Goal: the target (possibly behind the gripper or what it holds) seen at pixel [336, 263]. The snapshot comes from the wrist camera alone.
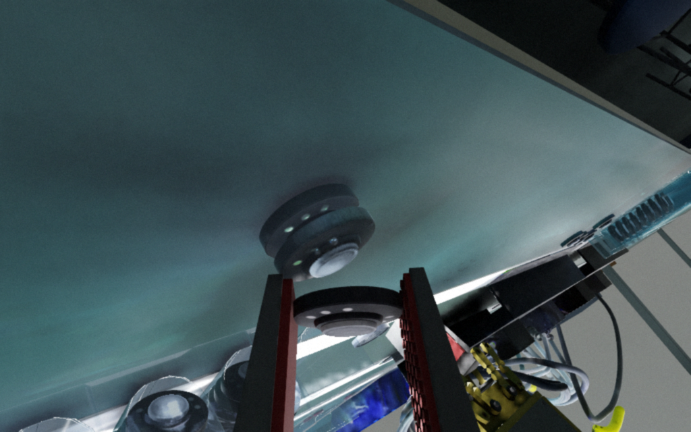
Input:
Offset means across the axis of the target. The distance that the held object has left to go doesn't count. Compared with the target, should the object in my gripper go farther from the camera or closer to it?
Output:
It should go closer to the camera.
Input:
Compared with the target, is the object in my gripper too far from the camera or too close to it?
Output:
It's too far from the camera.
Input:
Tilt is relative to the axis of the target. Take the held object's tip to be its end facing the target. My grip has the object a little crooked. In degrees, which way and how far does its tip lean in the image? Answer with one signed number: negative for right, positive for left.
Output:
-26°
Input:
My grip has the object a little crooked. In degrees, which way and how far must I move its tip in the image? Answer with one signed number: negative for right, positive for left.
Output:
26°
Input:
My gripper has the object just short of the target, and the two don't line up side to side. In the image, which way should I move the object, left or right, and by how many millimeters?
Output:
Right, 3.2 mm
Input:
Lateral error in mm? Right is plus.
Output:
-3.2 mm
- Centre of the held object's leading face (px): (347, 301)
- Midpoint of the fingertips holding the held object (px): (347, 299)
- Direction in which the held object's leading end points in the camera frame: [-0.06, -0.90, 0.42]
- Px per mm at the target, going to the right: 3.0
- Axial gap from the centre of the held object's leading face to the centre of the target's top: 11.9 mm
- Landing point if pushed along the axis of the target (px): (329, 271)
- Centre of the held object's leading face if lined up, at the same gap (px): (354, 294)
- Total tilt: 26 deg
